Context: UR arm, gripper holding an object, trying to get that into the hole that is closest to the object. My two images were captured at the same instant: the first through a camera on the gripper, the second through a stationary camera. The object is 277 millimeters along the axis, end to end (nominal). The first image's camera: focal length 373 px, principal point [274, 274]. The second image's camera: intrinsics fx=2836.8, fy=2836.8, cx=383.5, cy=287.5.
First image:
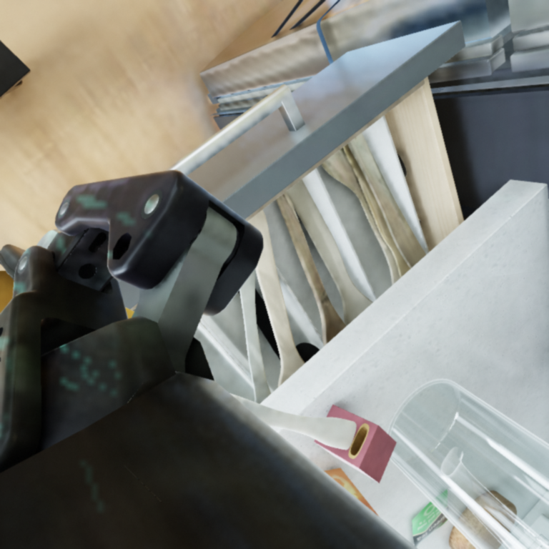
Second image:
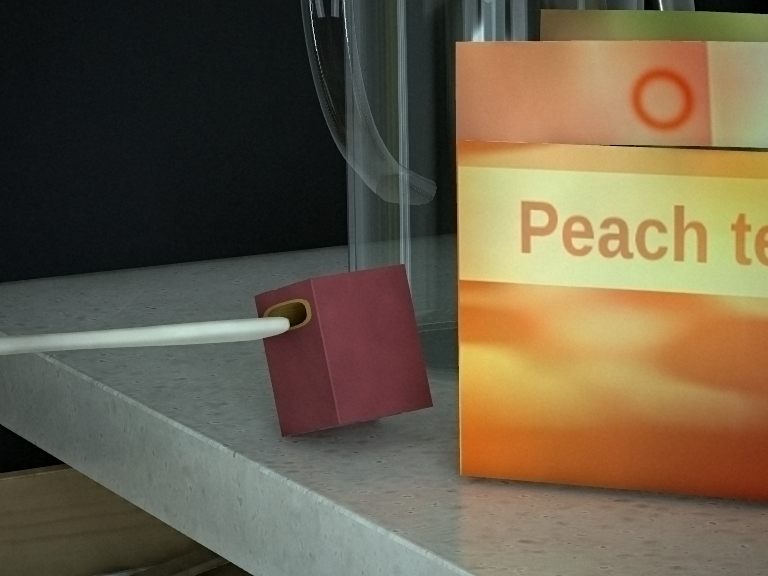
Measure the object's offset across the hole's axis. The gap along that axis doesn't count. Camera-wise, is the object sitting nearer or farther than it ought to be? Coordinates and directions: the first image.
farther
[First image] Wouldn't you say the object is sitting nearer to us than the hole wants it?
No
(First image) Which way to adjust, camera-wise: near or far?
Near.
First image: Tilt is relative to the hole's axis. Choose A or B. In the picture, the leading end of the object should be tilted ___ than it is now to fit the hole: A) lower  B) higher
A
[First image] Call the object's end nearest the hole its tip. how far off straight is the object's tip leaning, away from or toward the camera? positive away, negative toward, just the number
+6°
